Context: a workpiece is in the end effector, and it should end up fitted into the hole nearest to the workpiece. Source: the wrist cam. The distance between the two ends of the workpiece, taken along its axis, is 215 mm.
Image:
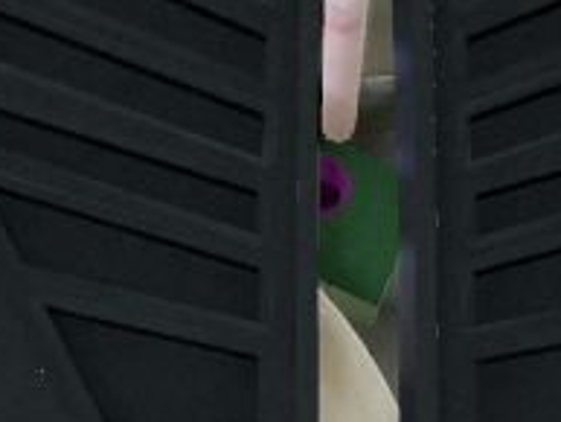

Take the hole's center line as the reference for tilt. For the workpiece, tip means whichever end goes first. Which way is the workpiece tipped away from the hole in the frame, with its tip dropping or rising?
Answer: rising
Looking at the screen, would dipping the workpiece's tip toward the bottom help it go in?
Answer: Yes
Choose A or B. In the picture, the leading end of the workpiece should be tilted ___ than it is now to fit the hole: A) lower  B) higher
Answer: A
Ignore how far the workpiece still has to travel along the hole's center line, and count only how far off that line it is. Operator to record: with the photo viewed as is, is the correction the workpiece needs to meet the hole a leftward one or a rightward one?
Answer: Leftward
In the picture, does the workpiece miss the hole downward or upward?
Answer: It misses upward in the picture.
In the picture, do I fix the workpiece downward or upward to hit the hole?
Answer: Fix it downward in the picture.
